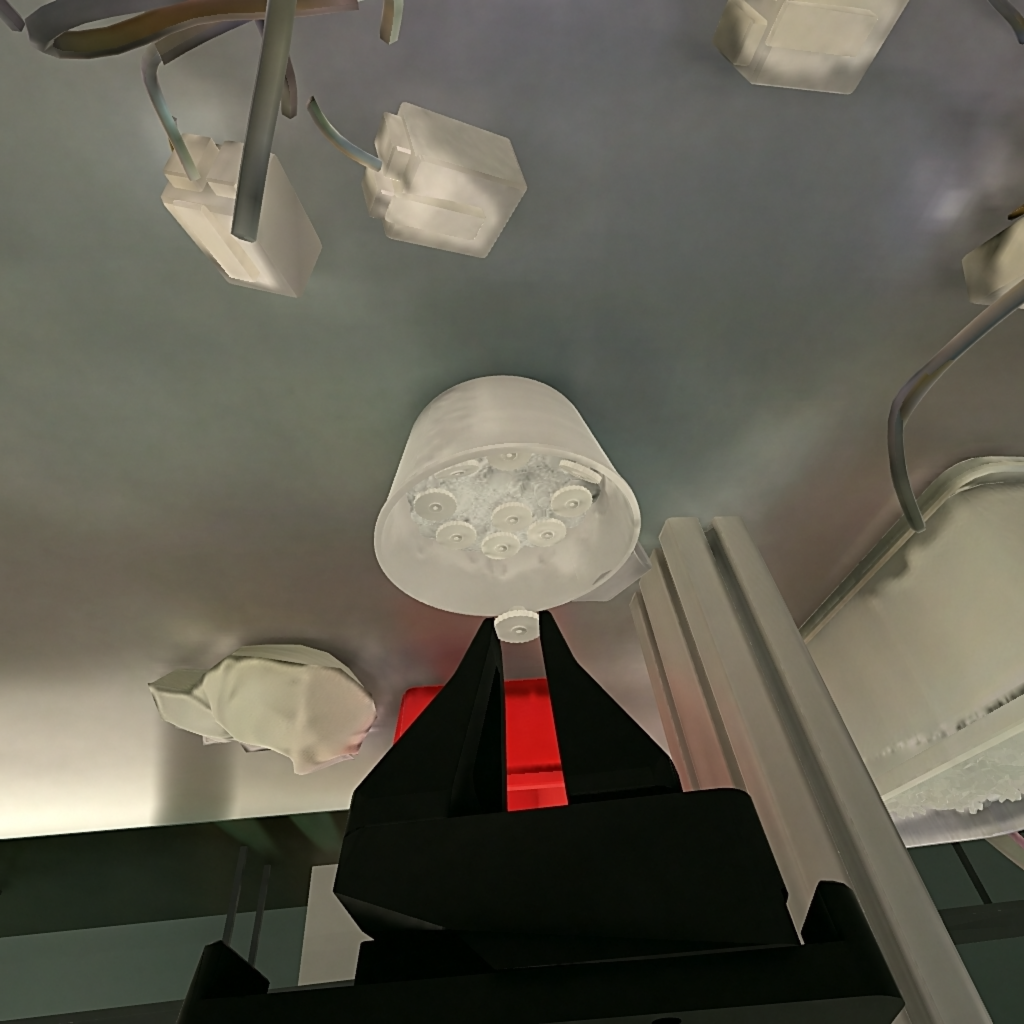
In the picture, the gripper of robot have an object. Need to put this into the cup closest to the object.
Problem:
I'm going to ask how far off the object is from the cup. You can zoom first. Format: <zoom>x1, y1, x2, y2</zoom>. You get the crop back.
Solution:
<zoom>220, 270, 730, 780</zoom>
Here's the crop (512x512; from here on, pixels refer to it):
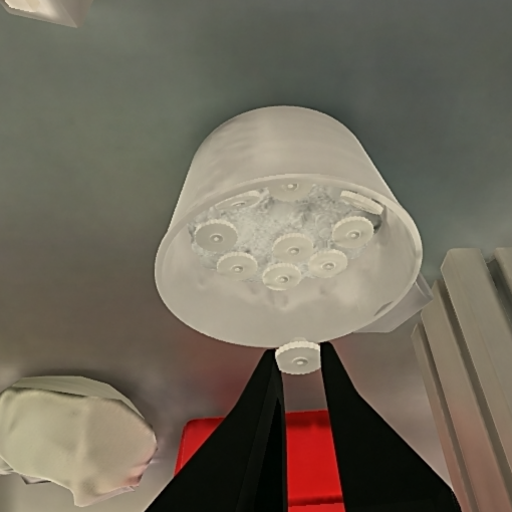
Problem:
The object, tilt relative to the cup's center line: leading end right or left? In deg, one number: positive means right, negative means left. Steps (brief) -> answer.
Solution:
Leading end at (298, 341)
10 mm back along its center line: (300, 369)
If it were straight, that would be at (301, 370)
The difference has a component of 1.1 px left
At about 3.32 px/mm, that's 1.1 / 3.32 = 0.3 mm
Its tail end leans asin(0.3 / 10) = 2° that way, so its leading end points right
=> 2
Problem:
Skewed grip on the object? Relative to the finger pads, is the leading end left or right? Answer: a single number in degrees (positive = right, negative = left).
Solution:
0
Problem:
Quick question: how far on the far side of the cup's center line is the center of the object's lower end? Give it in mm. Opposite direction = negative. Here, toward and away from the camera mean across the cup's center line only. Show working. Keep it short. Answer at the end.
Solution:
Leading end at (298, 341), cup at (290, 277)
Gap along the axis ≈ 28.3 mm
Pushed straight in, it lands at (290, 271)
Its miss has a component of 6.4 px to the near side
Scale that way ≈ 1.78 px/mm
Offset = 6.4 / 1.78 = 3.6 mm
=> -3.6
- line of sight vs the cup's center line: 52°
